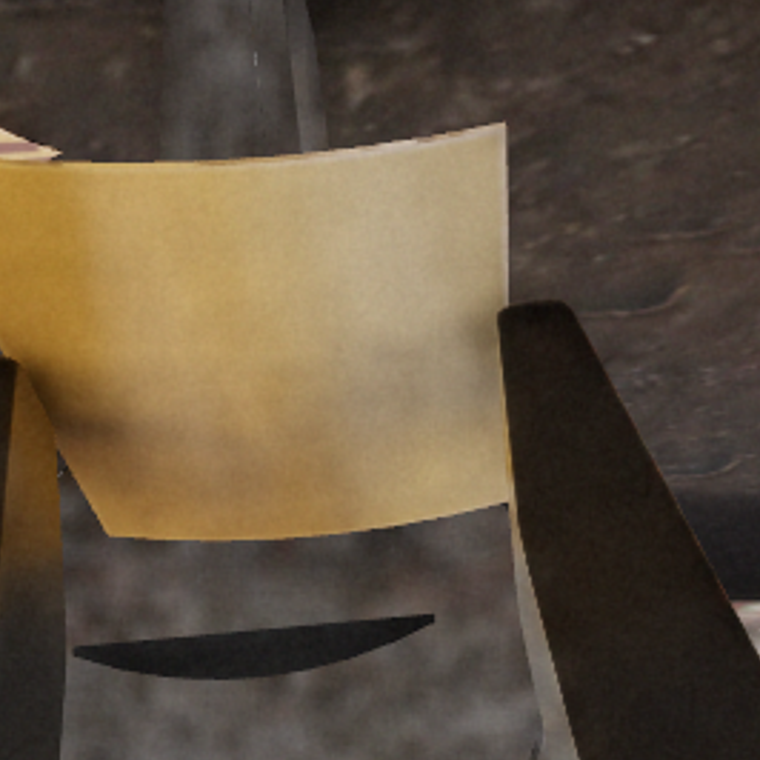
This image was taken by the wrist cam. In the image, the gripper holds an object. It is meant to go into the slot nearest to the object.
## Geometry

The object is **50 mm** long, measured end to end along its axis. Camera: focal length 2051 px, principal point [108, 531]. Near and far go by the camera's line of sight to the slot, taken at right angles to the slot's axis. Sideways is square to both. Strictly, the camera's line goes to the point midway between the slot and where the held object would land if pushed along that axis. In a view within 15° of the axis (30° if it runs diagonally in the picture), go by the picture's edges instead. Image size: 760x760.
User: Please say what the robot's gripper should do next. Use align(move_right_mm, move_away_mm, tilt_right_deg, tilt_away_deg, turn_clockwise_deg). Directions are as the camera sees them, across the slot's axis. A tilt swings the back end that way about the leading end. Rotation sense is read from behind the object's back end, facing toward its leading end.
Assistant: align(-8.2, 5.3, 0, -1, 0)
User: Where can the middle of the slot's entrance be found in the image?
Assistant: [251, 654]
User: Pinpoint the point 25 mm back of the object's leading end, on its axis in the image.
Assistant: [241, 367]
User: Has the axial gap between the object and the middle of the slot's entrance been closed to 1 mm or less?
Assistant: No
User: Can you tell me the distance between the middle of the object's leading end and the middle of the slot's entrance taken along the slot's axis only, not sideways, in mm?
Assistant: 32.0
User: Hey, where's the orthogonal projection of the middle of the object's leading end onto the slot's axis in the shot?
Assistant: [170, 520]
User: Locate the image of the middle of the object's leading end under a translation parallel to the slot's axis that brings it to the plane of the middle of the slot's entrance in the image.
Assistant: [367, 663]
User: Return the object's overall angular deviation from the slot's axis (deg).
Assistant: 1
